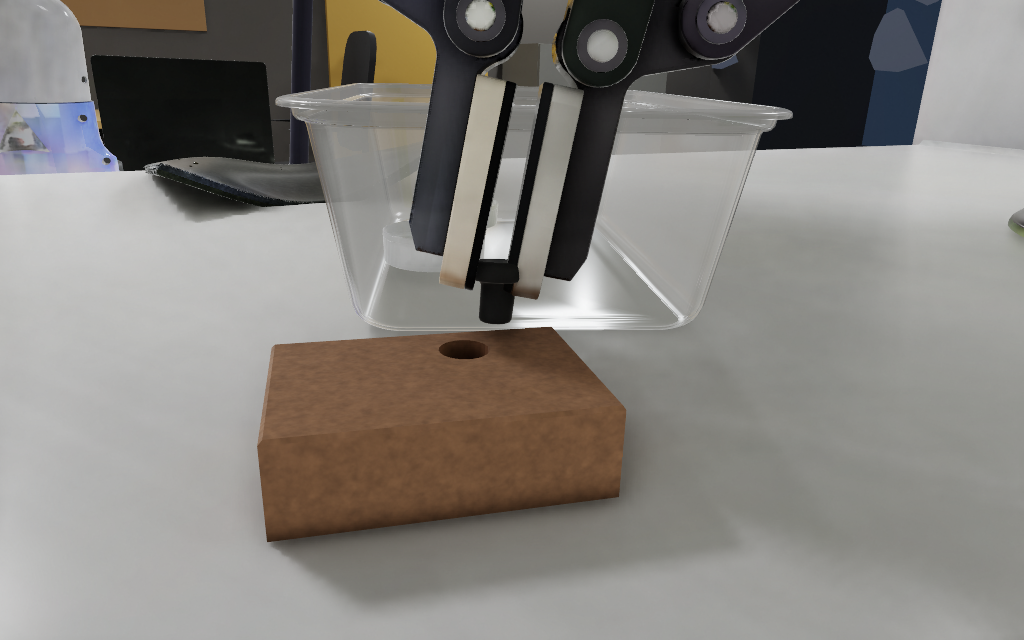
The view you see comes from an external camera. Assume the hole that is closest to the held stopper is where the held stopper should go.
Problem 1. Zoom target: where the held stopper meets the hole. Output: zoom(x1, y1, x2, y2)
zoom(390, 210, 590, 410)
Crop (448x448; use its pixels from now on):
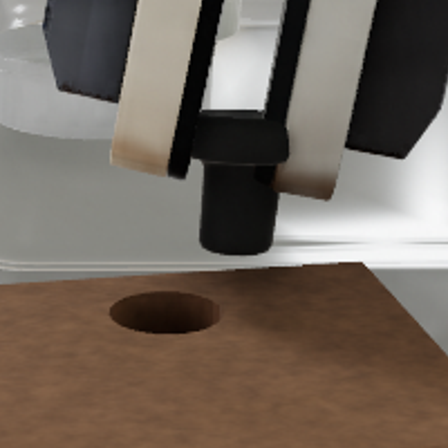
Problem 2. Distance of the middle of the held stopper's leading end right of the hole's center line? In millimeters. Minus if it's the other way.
5
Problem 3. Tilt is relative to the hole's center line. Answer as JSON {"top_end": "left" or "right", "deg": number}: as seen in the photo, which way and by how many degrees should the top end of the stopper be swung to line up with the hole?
{"top_end": "left", "deg": 4}
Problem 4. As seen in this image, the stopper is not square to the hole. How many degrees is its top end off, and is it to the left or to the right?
4 degrees, to the right
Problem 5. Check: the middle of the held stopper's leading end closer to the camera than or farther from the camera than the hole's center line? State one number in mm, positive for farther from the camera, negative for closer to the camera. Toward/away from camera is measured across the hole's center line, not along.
7
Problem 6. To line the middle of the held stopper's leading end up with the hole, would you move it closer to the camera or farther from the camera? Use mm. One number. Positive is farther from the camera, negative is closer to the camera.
-7
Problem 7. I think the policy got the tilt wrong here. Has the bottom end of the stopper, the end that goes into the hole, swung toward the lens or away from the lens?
toward
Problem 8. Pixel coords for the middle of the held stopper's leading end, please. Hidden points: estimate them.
(234, 251)
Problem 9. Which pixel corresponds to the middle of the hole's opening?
(166, 312)
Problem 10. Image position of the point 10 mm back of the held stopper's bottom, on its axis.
(246, 128)
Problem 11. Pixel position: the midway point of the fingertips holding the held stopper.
(224, 164)
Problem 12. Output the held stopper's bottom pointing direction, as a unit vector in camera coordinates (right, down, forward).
[-0.09, 0.98, 0.19]
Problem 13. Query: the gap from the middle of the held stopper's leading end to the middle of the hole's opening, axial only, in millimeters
3 mm
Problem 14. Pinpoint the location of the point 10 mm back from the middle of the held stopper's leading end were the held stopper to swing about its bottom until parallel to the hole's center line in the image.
(237, 131)
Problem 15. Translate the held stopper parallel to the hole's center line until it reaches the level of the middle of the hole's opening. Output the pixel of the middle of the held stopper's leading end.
(234, 282)
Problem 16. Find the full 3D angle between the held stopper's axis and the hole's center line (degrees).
9°
